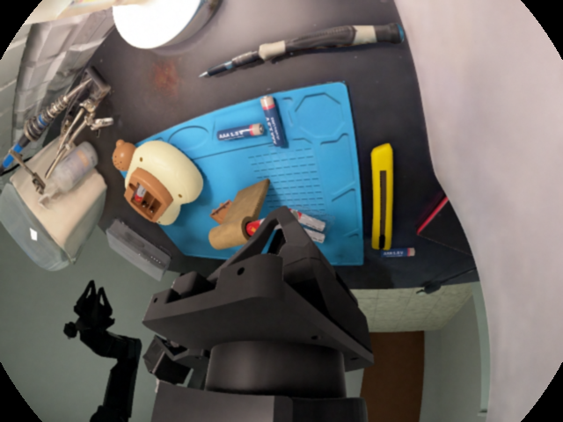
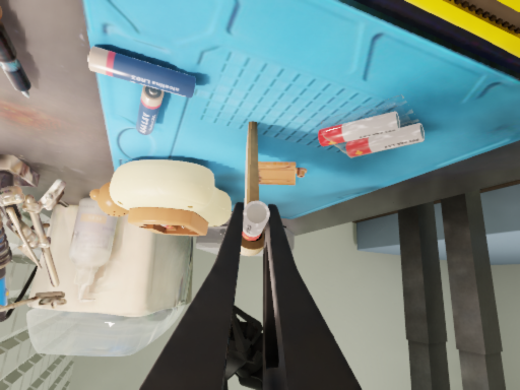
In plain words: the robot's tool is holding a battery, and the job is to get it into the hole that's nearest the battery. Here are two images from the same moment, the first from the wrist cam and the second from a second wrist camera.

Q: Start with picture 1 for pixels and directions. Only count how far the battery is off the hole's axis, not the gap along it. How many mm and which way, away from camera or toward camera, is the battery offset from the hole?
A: 1.7 mm toward the camera.
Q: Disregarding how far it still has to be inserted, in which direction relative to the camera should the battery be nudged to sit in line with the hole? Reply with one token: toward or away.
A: away
